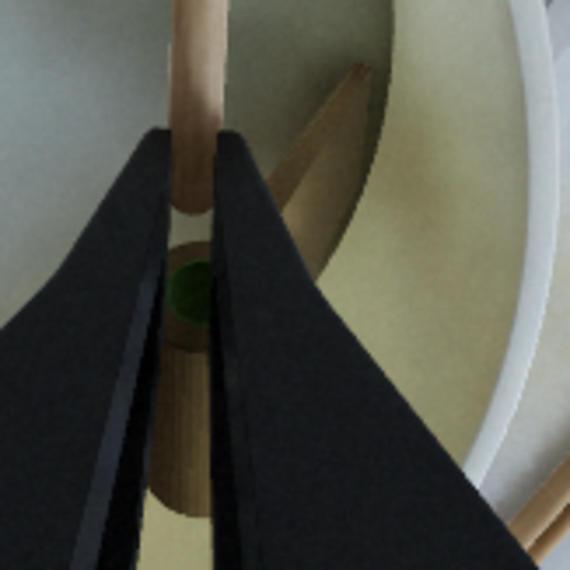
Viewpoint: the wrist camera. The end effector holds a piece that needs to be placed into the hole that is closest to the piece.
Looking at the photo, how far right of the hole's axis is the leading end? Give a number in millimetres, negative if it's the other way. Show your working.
Leading end at (192, 200), hole at (206, 290)
Gap along the axis ≈ 15.1 mm
Pushed straight in, it lands at (189, 290)
Its miss has a component of 17.0 px left
Scale that way ≈ 7.24 px/mm
Offset = 17.0 / 7.24 = 2.3 mm
So: -2.3
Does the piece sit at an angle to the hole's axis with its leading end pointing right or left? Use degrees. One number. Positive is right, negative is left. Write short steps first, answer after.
Leading end at (192, 200)
20 mm back along its center line: (197, 67)
If it were straight, that would be at (196, 67)
The difference has a component of 1.0 px right
At about 8.0 px/mm, that's 1.0 / 8.0 = 0.1 mm
Its rear end leans asin(0.1 / 20) = 0° that way
So: 0
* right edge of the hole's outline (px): (245, 292)
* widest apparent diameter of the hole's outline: 76 px
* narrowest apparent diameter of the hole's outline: 61 px
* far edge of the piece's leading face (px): (193, 182)
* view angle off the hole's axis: 45°
